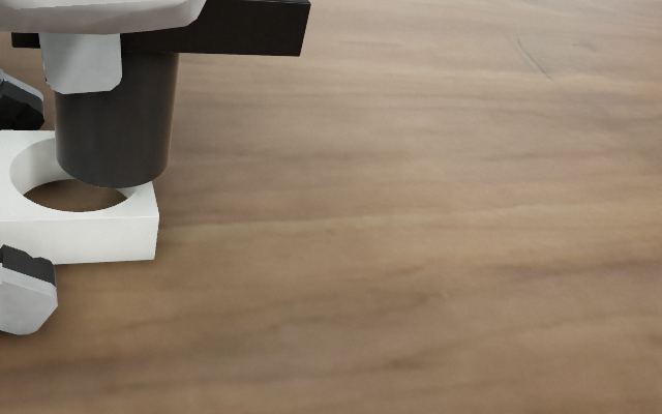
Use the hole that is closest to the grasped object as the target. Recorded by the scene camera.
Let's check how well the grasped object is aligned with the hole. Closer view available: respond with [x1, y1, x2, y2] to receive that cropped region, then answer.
[0, 0, 370, 370]
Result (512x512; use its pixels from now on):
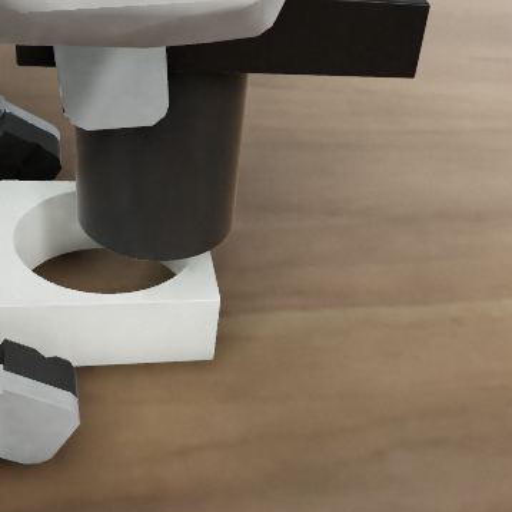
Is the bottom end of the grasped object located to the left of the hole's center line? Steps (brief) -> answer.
Bottom at (156, 214), hole at (106, 237)
Gap along the axis ≈ 7.6 mm
Pushed straight in, it lands at (155, 240)
Its miss has a component of 48.6 px to the right
Scale that way ≈ 4.36 px/mm
Offset = 48.6 / 4.36 = 11.1 mm
=> No
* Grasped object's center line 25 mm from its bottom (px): (160, 124)
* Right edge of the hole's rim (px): (195, 243)
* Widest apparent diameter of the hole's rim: 182 px
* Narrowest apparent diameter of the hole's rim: 103 px
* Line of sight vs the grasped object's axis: 53°
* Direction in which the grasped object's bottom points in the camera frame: [-0.22, 0.76, 0.61]
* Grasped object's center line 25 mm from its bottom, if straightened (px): (162, 124)
